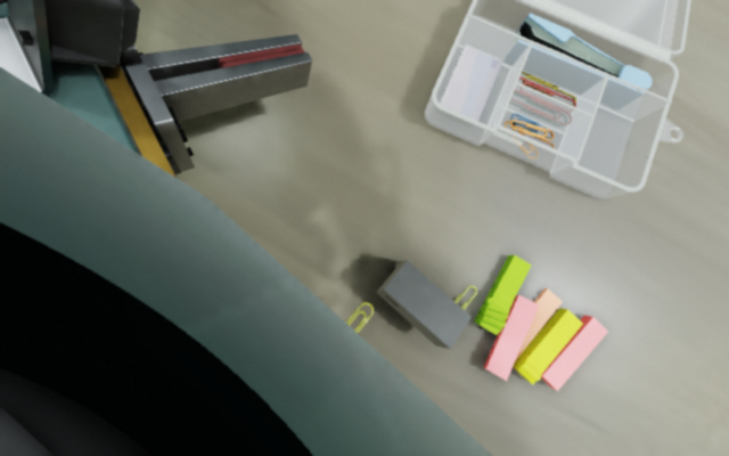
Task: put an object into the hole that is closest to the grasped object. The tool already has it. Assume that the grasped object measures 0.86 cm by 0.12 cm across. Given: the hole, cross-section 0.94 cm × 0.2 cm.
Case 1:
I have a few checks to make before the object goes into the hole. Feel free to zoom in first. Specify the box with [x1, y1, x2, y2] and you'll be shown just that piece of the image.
[320, 270, 440, 390]
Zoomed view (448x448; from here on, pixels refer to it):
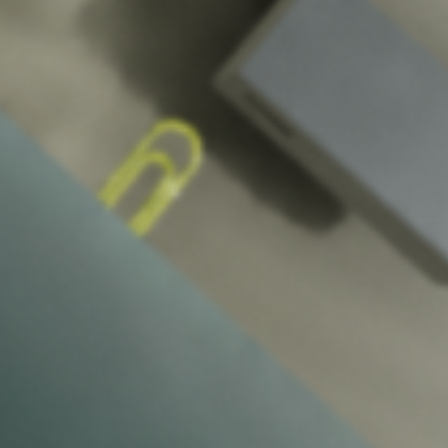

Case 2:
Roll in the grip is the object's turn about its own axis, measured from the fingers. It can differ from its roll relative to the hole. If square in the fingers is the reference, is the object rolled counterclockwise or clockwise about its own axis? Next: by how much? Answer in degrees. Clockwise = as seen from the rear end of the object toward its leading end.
Unclear from this view: somewhere between 12° clockwise and 21° counterclockwise. I'd look again from closer, or from another side.

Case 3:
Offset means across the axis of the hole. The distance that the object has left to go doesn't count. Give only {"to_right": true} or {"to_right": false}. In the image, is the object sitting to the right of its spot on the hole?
{"to_right": false}

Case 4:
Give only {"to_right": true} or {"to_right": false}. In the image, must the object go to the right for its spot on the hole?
{"to_right": true}

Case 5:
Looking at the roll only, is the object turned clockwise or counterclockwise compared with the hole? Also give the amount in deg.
Hard to tell from this view: probably between 27° clockwise and 7° counterclockwise. A closer look or another angle would help.
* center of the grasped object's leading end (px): x=190, y=127
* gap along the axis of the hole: 0.008 m
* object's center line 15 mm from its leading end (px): x=123, y=209

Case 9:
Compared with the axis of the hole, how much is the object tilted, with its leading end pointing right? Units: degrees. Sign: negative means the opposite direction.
+1
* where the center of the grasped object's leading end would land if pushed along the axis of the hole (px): x=226, y=83
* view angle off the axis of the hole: 78°
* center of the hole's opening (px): x=268, y=115

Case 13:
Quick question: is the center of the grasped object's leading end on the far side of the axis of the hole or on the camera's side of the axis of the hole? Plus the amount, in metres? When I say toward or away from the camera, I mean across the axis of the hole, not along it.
Unclear from this view: probably between 0.009 m to the camera's side and 0.004 m to the far side. I'd look again from closer, or from another side.
